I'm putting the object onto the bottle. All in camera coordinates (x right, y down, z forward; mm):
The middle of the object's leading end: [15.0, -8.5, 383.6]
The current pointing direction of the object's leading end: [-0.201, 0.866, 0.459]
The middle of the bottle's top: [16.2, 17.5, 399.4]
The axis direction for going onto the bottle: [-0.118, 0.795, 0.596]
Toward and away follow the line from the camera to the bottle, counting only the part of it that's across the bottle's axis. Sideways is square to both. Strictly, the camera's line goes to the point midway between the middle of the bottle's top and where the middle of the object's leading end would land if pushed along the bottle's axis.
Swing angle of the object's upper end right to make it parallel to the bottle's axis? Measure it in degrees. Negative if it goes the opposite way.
-4
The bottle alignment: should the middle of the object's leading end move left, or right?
Right
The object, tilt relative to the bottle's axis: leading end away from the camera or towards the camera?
Towards
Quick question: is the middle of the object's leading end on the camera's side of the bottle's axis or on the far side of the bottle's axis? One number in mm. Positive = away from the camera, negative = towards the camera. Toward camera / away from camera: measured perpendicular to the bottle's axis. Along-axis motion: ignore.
2.3
